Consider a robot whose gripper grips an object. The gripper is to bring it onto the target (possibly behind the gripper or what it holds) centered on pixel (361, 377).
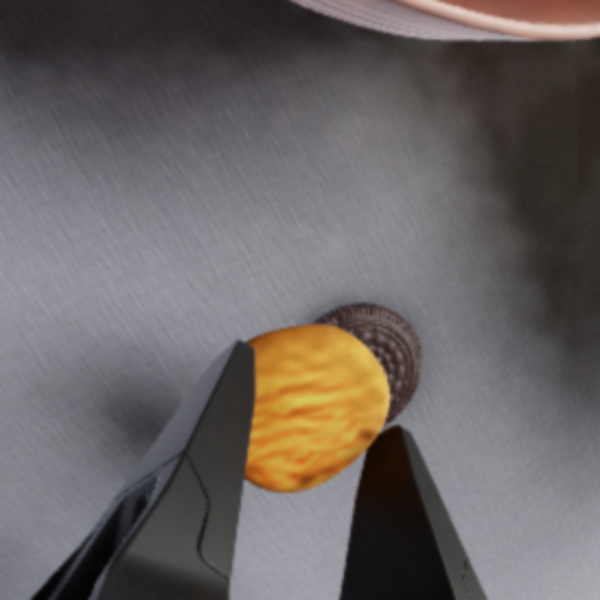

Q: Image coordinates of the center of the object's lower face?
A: (295, 407)

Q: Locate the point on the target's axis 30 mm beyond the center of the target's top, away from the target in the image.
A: (399, 417)

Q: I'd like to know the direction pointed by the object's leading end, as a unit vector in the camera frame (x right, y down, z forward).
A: [-0.26, -0.36, 0.90]

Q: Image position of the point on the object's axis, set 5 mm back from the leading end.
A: (301, 418)

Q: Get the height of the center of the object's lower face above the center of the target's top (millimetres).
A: 31.4

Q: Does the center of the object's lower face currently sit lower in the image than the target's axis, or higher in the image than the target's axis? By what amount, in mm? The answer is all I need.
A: 6.4 mm higher

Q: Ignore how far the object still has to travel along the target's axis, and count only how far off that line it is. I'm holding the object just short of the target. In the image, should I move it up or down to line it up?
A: down

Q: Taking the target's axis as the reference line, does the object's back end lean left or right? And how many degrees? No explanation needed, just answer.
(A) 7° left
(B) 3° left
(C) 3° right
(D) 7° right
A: C

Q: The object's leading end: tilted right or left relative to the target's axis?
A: left

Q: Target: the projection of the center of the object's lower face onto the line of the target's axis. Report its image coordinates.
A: (401, 419)

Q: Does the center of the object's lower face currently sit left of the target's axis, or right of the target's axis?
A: left

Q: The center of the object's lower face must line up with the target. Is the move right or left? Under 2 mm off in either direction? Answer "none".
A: right

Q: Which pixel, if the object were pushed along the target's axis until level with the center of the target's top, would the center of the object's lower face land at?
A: (271, 363)

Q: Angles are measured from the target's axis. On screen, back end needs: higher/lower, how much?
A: Higher, 7°

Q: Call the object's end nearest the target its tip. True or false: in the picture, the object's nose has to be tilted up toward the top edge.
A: False
